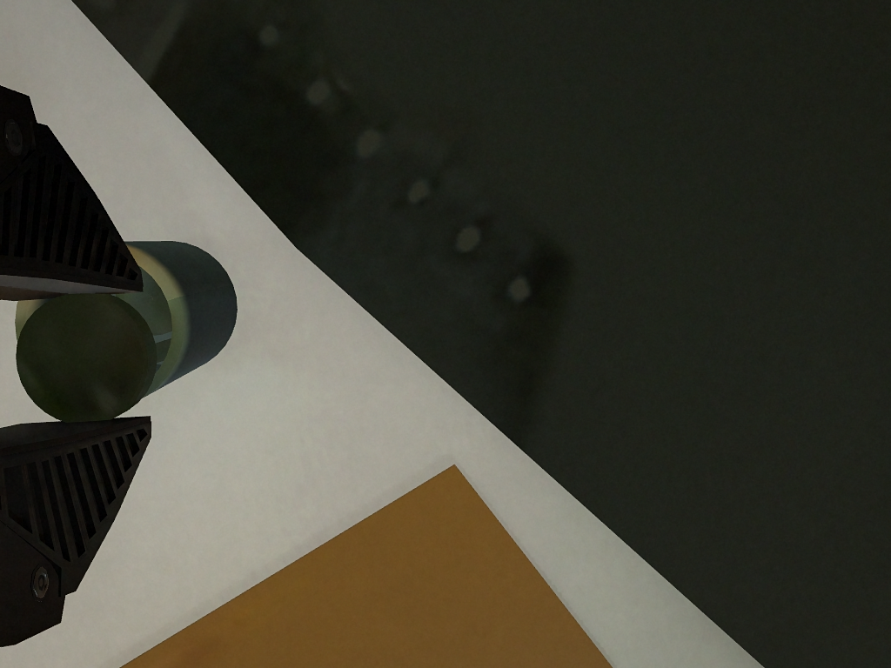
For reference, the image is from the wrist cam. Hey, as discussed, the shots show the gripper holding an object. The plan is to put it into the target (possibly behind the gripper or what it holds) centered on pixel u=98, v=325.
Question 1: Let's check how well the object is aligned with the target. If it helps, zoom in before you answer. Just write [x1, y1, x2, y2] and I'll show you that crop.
[0, 130, 410, 540]
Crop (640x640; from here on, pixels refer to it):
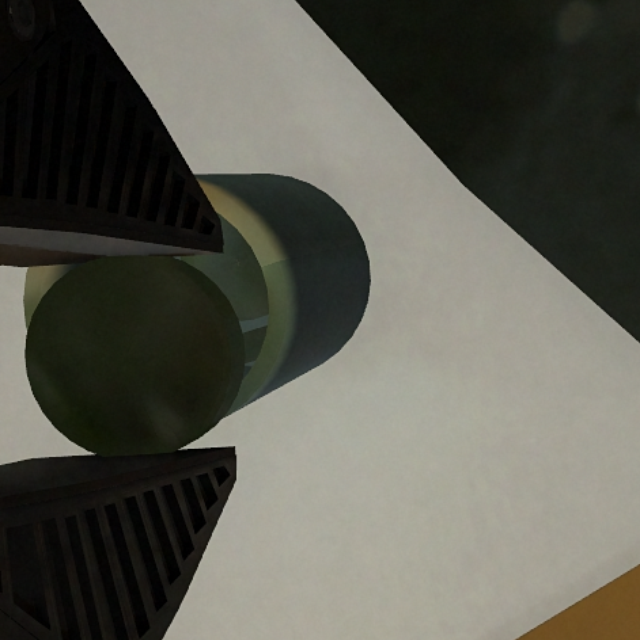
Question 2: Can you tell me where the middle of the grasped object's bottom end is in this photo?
x=146, y=352
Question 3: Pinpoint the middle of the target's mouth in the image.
x=154, y=306
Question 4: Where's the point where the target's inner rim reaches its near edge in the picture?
x=263, y=273
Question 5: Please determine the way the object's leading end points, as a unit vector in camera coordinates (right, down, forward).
[0.02, -0.11, 0.99]
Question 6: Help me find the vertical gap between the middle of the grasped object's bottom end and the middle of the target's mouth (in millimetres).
25.7
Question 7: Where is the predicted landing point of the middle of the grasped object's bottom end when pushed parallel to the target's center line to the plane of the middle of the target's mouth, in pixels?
x=204, y=332
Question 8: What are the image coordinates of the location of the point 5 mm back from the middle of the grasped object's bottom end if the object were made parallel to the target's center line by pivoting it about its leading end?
x=133, y=356
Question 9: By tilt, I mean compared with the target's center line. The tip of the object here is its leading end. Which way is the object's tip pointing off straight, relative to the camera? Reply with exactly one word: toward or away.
toward
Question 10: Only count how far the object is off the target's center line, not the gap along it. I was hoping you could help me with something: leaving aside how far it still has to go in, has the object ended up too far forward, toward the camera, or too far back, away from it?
forward
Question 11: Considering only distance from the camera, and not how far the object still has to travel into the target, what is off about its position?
It is too close to the camera
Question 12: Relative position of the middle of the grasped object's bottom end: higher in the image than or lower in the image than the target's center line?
lower
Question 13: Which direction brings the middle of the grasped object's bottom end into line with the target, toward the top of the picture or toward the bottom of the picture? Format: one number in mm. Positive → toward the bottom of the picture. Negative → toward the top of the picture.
-5.7
